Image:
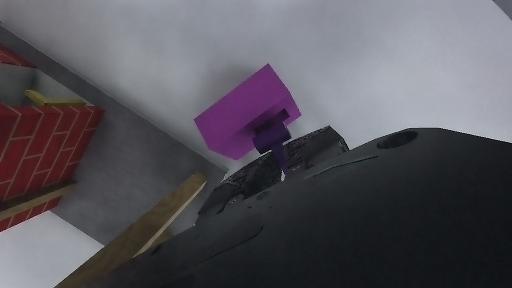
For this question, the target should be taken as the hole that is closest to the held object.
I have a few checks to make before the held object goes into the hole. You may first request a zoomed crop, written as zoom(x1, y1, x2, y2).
zoom(200, 70, 300, 170)
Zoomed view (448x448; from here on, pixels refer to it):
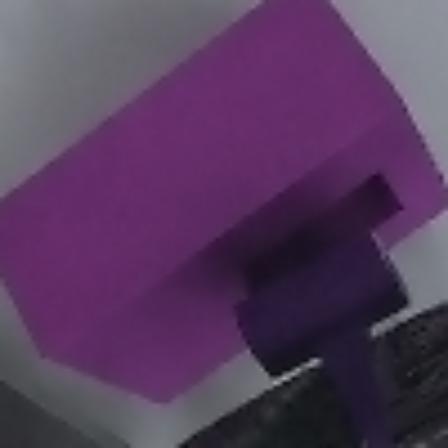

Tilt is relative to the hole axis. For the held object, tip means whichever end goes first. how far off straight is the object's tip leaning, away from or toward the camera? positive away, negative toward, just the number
-18°

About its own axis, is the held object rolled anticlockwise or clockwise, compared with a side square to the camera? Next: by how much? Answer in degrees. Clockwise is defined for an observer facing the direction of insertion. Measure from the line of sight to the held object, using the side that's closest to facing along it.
Anticlockwise, 8 deg
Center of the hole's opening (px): (318, 242)
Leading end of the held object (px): (302, 267)
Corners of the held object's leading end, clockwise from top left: (229, 306), (367, 227), (373, 229), (242, 305)
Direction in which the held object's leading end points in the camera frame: [-0.48, -0.87, 0.06]
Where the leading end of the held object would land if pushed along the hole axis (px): (286, 243)
